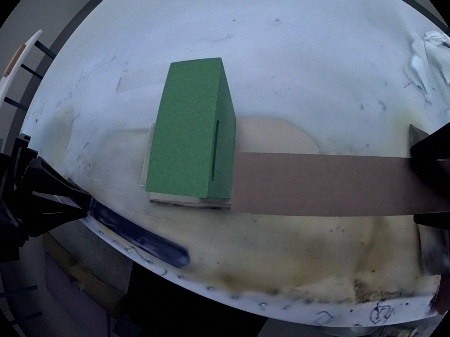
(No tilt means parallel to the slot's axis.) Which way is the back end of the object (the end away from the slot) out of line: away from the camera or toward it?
Toward it
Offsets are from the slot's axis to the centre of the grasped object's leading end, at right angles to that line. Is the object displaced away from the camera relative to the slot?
No
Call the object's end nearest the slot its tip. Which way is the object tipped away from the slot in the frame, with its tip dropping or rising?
dropping
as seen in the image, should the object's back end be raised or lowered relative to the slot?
it should be lowered.
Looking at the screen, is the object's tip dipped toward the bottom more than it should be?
Yes
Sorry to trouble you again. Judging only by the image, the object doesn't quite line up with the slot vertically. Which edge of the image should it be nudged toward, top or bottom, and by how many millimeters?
Top, 13.6 mm
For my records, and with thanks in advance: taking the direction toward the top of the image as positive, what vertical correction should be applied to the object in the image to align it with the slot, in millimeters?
+13.6 mm
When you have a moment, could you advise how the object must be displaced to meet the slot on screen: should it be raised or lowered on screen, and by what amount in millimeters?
Raised, 13.6 mm
